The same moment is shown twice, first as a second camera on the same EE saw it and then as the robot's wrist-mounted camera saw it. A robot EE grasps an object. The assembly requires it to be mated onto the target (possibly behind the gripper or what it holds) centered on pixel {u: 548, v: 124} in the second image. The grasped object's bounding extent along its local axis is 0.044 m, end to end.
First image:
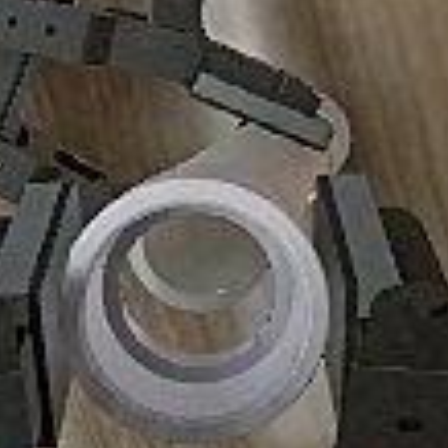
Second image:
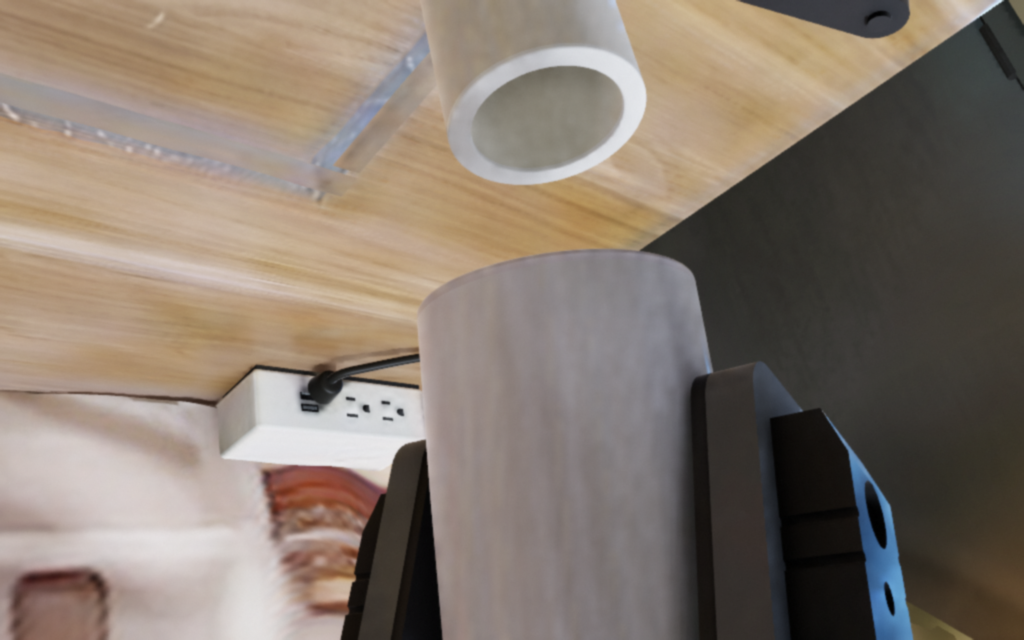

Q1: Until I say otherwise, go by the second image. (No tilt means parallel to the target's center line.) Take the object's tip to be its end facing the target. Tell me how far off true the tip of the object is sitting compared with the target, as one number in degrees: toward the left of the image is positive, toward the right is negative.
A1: -6°
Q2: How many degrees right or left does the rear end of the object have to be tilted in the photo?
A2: 6° right.
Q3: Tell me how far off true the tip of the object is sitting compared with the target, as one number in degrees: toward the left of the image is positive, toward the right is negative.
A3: -6°
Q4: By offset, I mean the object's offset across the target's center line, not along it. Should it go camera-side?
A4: Yes.
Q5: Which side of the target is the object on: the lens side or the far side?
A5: the far side
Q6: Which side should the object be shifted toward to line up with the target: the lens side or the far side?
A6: the lens side
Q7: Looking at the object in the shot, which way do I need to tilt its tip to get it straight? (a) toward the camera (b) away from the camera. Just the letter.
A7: b
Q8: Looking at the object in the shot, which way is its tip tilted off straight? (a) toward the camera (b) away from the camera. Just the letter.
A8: a
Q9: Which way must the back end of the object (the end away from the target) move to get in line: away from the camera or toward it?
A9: Toward it
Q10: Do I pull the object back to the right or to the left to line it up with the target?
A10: right
